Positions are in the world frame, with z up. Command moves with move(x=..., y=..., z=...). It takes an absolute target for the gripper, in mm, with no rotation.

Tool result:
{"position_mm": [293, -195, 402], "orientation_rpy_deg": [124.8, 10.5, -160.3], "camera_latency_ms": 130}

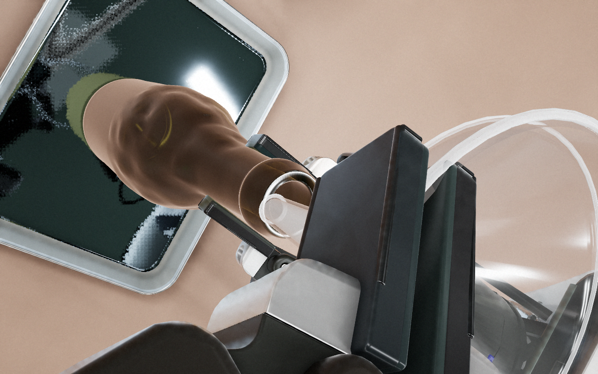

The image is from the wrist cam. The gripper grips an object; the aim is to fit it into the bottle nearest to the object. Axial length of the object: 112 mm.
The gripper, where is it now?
[293, -195, 402]
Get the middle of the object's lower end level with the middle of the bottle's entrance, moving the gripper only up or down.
move(x=293, y=-195, z=400)
